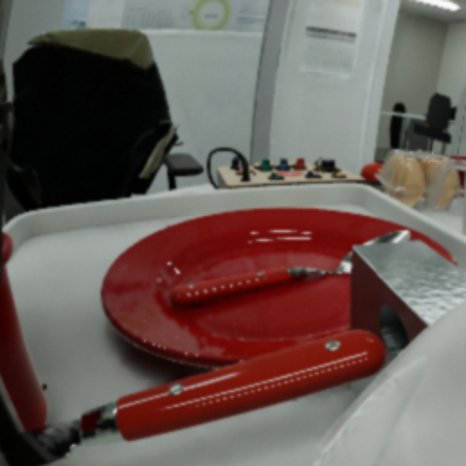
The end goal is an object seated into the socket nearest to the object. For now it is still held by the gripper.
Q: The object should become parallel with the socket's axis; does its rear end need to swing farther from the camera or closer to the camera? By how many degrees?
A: Closer, 3°

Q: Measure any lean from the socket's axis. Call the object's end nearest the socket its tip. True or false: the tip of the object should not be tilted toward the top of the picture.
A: True

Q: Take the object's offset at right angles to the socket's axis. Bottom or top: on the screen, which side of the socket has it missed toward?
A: bottom

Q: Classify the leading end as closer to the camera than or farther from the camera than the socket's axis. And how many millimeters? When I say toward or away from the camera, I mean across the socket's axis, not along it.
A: Closer, 2 mm
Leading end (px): [383, 346]
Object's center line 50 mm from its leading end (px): [233, 389]
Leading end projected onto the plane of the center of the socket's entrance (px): [397, 343]
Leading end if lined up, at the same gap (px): [379, 335]
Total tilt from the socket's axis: 5°
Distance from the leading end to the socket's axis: 4 mm
